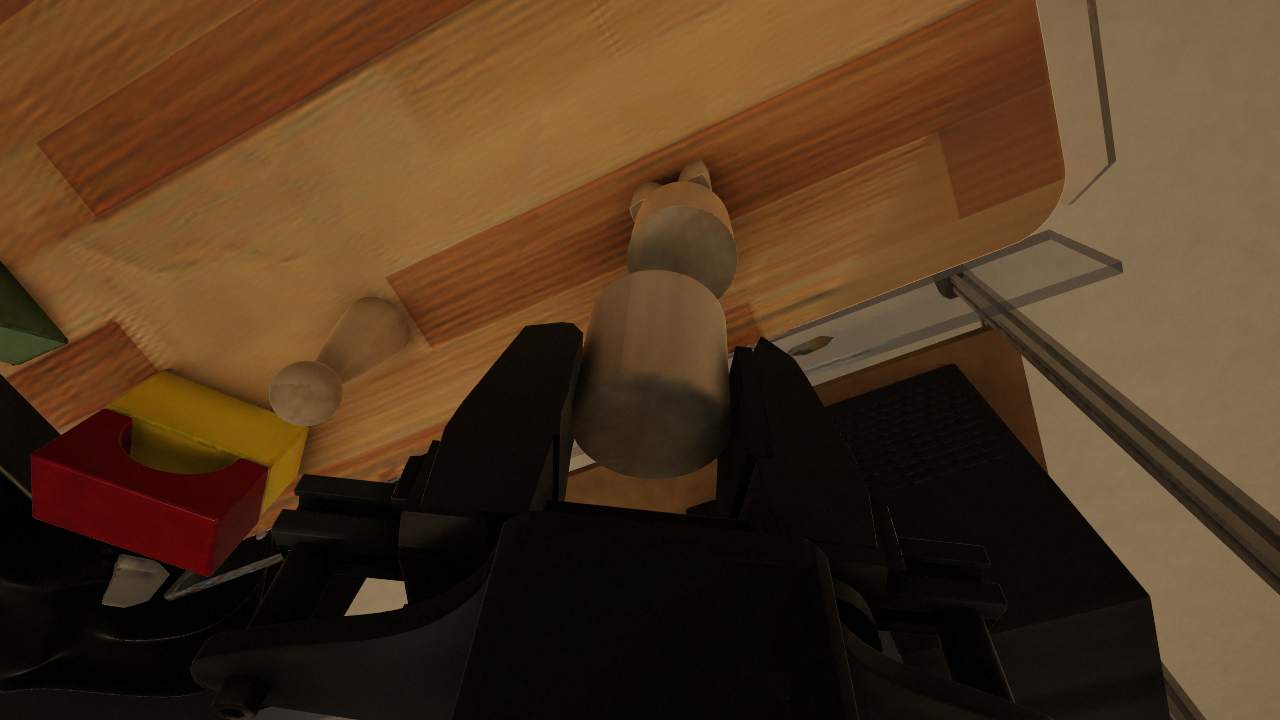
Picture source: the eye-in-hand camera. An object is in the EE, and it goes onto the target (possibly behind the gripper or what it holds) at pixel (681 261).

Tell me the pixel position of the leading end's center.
(657, 323)

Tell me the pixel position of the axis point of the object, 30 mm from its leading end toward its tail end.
(649, 430)

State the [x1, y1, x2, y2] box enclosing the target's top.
[626, 205, 737, 312]

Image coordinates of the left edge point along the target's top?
(626, 258)

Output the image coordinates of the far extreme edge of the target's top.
(678, 312)

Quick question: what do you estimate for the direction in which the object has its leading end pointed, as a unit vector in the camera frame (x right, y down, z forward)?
[0.07, -0.68, 0.73]

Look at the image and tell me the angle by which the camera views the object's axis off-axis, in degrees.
39°

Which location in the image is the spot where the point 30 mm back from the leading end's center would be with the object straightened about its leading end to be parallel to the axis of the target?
(650, 393)

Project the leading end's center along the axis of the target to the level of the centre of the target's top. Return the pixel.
(662, 272)

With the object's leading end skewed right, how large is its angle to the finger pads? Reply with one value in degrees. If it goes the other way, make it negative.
0

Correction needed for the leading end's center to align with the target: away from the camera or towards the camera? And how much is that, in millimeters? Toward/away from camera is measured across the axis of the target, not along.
towards, 3 mm

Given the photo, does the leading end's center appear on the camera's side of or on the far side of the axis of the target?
far side

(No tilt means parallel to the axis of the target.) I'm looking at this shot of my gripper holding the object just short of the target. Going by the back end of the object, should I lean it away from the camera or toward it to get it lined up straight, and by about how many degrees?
Toward the camera, 16°
